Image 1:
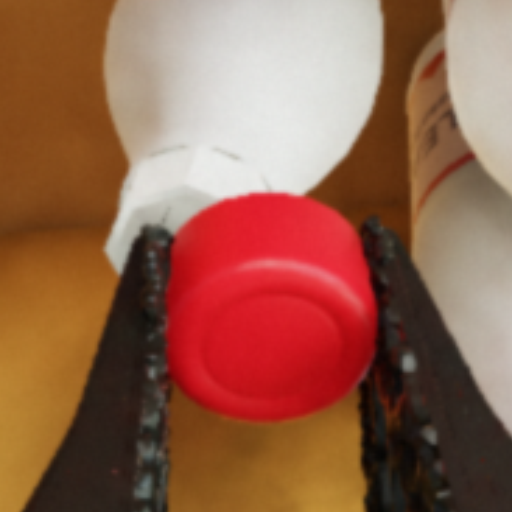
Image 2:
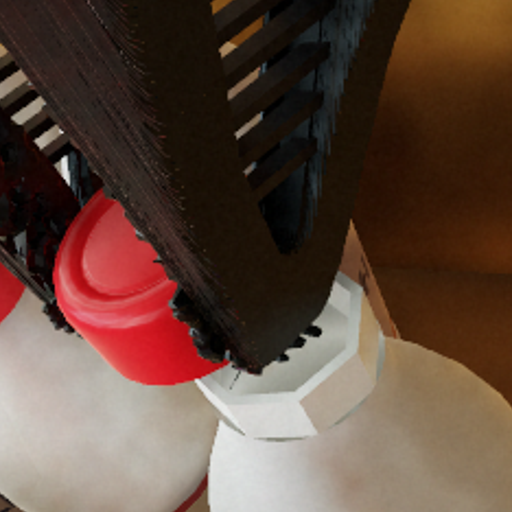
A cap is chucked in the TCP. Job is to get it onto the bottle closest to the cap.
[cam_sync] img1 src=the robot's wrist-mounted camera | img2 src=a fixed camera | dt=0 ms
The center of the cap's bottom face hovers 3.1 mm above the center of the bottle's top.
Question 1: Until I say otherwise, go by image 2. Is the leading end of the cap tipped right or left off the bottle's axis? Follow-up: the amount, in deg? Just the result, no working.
right, 5°

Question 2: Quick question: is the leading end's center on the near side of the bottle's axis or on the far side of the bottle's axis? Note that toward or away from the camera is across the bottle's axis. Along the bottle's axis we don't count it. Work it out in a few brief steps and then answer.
Image 2: leading end at [191, 294], bottle at [269, 328]
Image 1: leading end at [264, 279], bottle at [187, 255]
Let g be the gap along the axis, d the offset away from image 2's camera, and s the offset to the right in image 2
s ≈ -6.1 mm
In image 2 it looks 9.4 mm out along the axis: 0.55 g + 0.83 d + 0.03 s = 9.4
In image 1 it looks 11.1 mm across the axis (right is positive): 0.93 d - 0.38 s = 11.1
Solving: g = 3.2 mm, d = 9.4 mm
=> far side

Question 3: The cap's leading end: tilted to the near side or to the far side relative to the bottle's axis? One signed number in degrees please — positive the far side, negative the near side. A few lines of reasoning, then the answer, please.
If it were straight, the cap would be seen about 37° from end-on
It's seen about 46° from end-on
Its back end leans 46 - 37 = 9° to the far side, so its leading end points to the near side
=> -9
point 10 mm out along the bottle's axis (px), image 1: [175, 300]
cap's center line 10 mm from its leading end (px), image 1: [268, 327]
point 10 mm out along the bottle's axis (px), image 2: [247, 291]
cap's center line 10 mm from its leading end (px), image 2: [156, 253]
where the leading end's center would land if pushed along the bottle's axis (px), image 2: [198, 304]
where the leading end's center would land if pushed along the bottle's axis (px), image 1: [266, 265]
